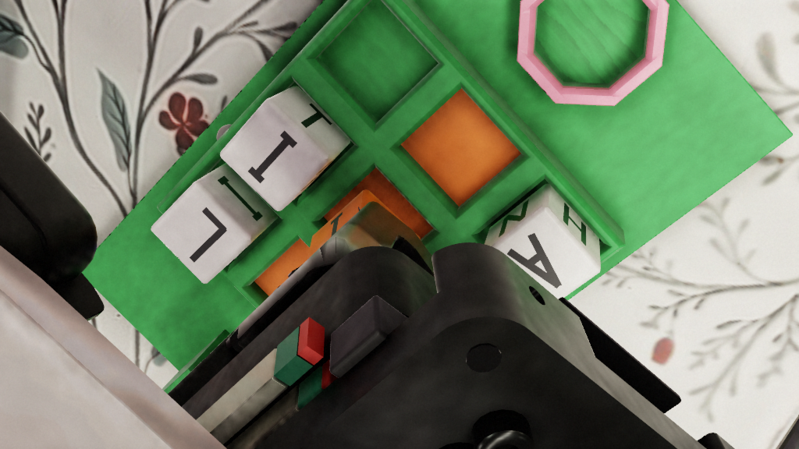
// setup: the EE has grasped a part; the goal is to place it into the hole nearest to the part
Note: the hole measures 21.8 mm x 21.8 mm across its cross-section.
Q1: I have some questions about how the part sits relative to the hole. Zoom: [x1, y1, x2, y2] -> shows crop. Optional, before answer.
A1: [230, 110, 480, 360]
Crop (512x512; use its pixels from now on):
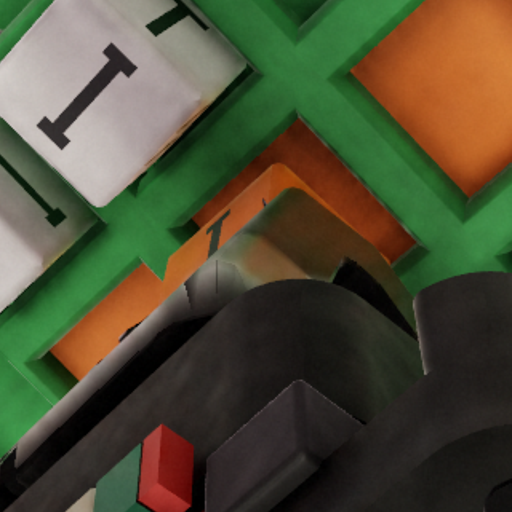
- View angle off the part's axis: 28°
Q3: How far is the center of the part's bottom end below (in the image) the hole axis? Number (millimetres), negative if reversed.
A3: 1.2
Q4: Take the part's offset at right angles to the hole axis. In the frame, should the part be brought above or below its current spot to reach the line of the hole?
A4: Above
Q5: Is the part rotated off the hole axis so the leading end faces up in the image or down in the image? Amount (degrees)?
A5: 8° up
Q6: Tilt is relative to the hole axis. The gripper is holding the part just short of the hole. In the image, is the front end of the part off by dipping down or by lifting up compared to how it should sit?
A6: up
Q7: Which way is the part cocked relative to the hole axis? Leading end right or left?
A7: Left
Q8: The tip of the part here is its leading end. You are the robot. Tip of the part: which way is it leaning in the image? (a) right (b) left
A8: b
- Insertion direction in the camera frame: [0.22, -0.33, 0.92]
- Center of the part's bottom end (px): (279,260)
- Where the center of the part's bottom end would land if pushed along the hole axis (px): (288,248)
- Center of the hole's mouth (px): (295,240)
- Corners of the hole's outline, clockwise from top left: (168,229), (294,111), (427,250), (296,361)
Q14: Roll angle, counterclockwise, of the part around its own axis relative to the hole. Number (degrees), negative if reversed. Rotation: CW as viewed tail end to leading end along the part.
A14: -1
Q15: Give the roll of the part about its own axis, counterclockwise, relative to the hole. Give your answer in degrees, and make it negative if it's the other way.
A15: -1
